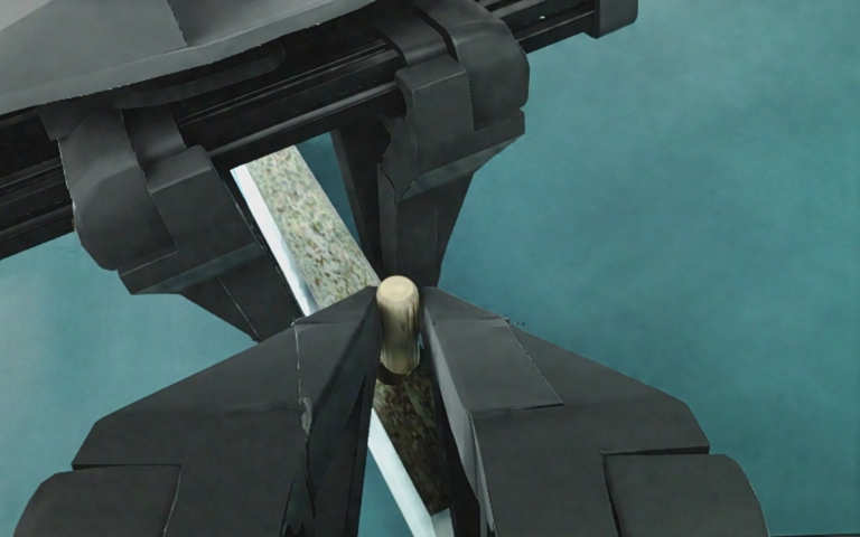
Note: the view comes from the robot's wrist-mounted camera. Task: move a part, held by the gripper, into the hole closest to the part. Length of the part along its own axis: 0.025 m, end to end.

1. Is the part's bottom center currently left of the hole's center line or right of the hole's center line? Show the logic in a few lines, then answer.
Bottom at [400, 362], hole at [394, 369]
Gap along the axis ≈ 1.4 mm
Pushed straight in, it lands at [402, 366]
Its miss has a component of 8.1 px right
Scale that way ≈ 4.74 px/mm
Offset = 8.1 / 4.74 = 1.7 mm
Final answer: Right
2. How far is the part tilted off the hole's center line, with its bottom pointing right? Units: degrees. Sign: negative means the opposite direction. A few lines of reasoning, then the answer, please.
Bottom at [400, 362]
20 mm back along its center line: [398, 302]
If it were straight, that would be at [383, 297]
The difference has a component of 12.5 px right
At about 5.18 px/mm, that's 12.5 / 5.18 = 2.4 mm
Its top leans asin(2.4 / 20) = 7° that way, so its bottom points left
Final answer: -7
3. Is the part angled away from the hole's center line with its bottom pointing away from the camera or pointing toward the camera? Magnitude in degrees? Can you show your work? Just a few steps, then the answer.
If it were straight, the part would be seen about 41° from end-on
It's seen about 35° from end-on
Its top leans 41 - 35 = 6° toward the camera, so its bottom points away from the camera
Final answer: 6° away
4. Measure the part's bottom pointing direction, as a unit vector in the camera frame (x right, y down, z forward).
[0.00, 0.66, 0.75]
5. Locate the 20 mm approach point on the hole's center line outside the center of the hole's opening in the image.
[376, 305]
